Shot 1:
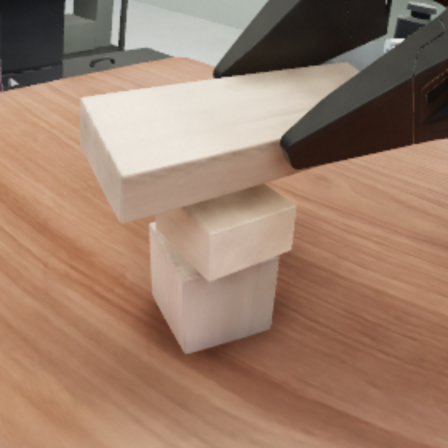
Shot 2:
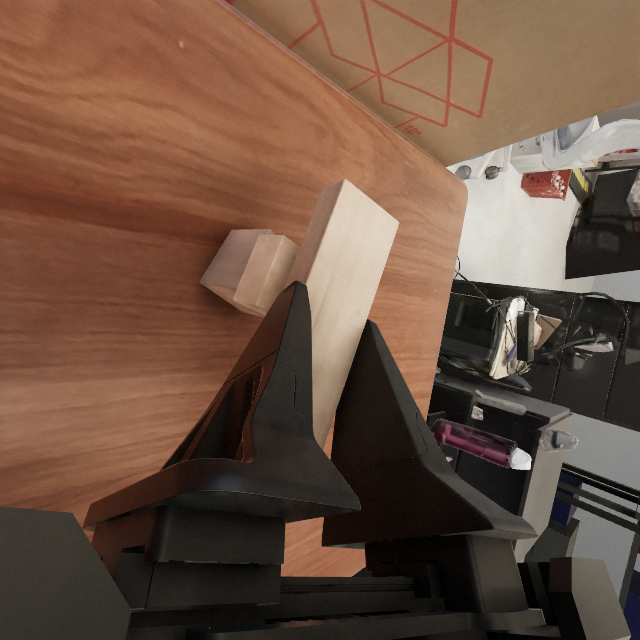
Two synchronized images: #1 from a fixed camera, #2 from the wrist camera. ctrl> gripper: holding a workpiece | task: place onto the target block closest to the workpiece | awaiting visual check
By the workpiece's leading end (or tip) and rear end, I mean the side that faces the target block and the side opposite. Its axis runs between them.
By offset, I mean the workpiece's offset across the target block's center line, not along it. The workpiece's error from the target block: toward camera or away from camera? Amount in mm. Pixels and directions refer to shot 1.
Away from camera, 7 mm.
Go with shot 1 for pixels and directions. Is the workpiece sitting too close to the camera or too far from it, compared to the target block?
Too far
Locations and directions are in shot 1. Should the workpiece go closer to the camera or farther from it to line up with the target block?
Closer
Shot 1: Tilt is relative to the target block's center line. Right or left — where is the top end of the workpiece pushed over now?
It is pushed over to the right.
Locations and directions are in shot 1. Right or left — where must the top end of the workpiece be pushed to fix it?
It must be pushed to the left.
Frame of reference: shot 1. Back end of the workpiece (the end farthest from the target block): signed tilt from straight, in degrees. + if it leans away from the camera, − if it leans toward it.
-13°
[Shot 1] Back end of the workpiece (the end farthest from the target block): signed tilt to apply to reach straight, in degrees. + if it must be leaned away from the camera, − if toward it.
13°
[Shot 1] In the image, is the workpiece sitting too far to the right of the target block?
Yes
